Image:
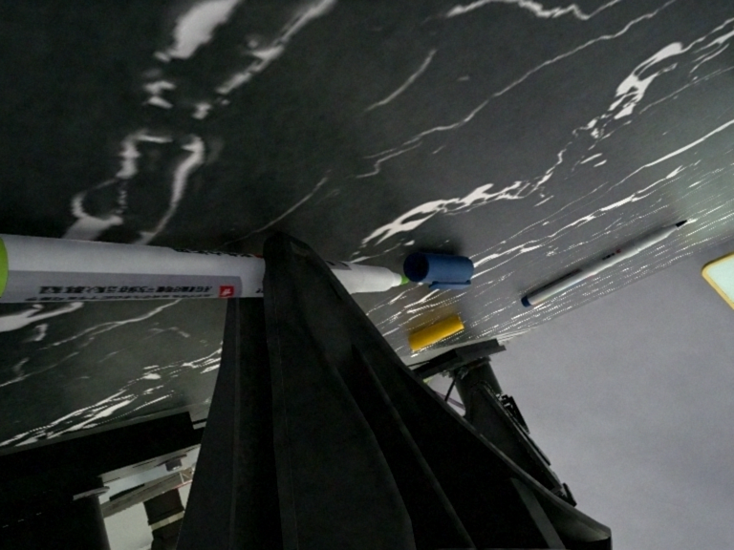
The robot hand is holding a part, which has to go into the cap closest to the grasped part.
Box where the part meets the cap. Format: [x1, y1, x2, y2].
[340, 230, 440, 330]
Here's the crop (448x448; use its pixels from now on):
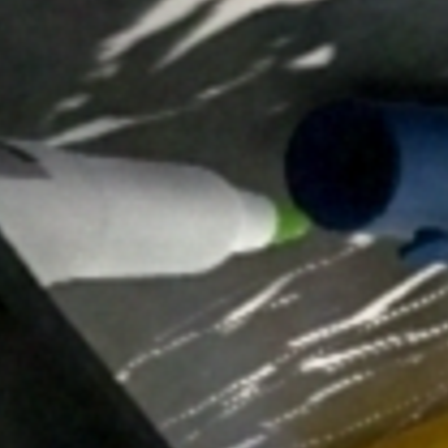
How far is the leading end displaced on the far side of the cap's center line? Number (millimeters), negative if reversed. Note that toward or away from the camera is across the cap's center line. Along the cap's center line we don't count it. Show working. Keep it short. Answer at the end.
Leading end at [303, 222], cap at [341, 166]
Gap along the axis ≈ 2.2 mm
Pushed straight in, it lands at [317, 223]
Its miss has a component of 22.0 px further from the camera
Scale that way ≈ 11.03 px/mm
Offset = 22.0 / 11.03 = 2.0 mm
Answer: 2.0
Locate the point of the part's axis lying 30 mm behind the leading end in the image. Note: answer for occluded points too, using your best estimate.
[89, 217]
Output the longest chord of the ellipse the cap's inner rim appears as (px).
116 px
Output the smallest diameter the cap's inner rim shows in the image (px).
103 px
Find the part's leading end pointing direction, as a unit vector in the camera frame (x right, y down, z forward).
[0.55, 0.02, 0.83]
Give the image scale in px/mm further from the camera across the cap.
11.1
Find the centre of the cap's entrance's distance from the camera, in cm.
18.9 cm
